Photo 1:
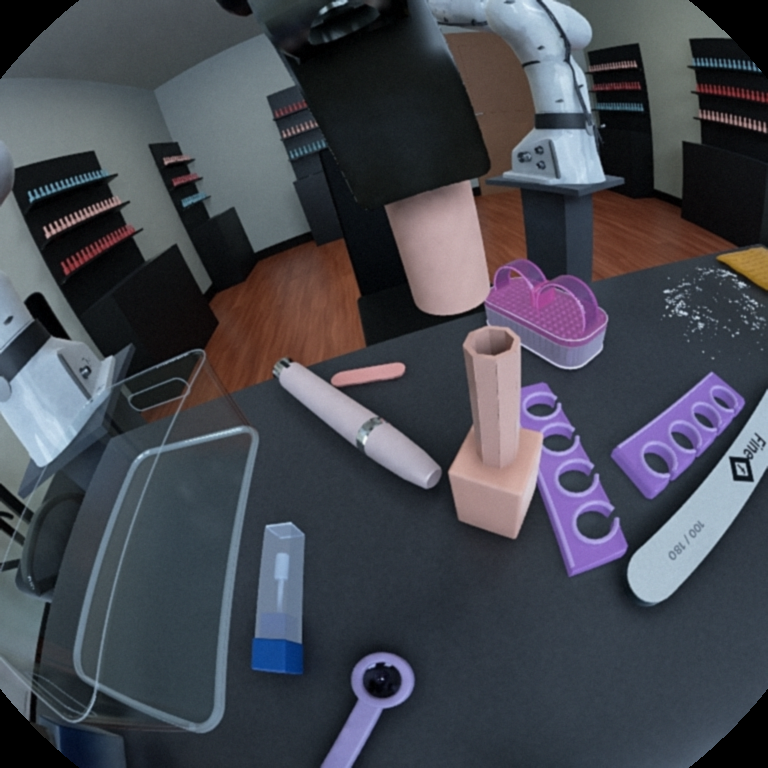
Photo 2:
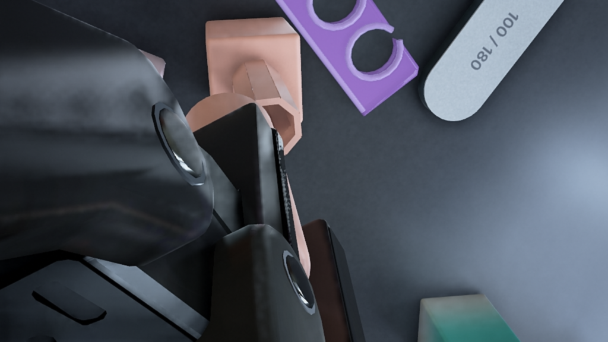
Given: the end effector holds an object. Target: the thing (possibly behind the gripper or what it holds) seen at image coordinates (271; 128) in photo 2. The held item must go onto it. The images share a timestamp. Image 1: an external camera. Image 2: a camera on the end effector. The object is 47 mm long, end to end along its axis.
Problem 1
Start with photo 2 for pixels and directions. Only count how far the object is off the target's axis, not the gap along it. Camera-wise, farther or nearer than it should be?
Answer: Nearer
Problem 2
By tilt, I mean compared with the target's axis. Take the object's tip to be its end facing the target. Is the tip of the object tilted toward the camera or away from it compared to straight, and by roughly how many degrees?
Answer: Toward the camera, 6°
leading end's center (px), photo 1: (451, 291)
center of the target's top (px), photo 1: (491, 341)
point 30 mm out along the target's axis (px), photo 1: (475, 215)
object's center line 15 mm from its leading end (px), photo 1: (437, 233)
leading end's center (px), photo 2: (227, 136)
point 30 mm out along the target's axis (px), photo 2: (287, 177)
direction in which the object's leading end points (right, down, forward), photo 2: [-0.16, -0.43, 0.89]
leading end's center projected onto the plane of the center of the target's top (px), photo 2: (225, 120)
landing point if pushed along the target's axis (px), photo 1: (458, 331)
